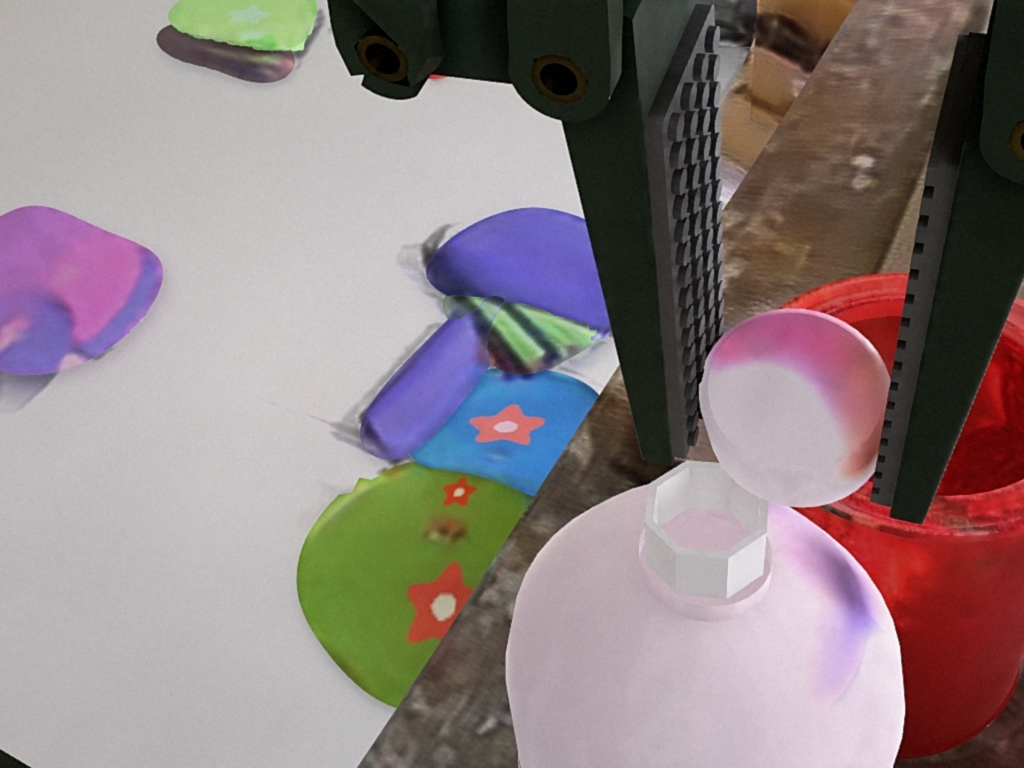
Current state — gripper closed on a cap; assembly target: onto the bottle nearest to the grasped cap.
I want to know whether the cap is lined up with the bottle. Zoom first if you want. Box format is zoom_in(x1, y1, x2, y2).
zoom_in(474, 110, 1024, 660)
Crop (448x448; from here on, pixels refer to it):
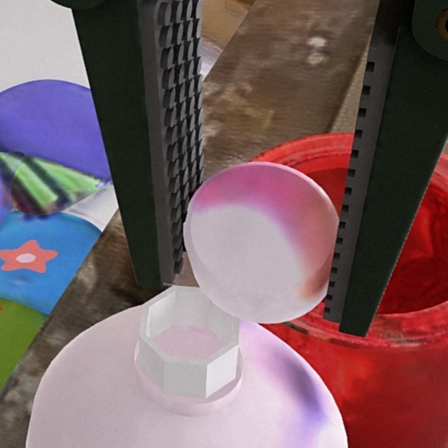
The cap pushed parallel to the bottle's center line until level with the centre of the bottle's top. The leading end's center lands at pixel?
(252, 339)
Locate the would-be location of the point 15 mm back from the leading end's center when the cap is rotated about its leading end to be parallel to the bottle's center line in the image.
(268, 198)
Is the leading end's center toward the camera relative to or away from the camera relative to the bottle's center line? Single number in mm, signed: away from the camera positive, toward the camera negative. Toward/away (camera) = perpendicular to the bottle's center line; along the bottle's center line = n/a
-2.8
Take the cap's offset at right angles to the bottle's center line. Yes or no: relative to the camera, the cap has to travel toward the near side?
No
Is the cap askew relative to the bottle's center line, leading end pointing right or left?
right
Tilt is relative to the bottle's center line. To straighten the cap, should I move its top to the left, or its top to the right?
Top to the right
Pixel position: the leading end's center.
(262, 254)
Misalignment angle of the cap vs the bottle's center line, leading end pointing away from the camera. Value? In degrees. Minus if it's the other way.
26
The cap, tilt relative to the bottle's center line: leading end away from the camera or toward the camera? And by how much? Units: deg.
away, 26°
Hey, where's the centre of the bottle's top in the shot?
(189, 323)
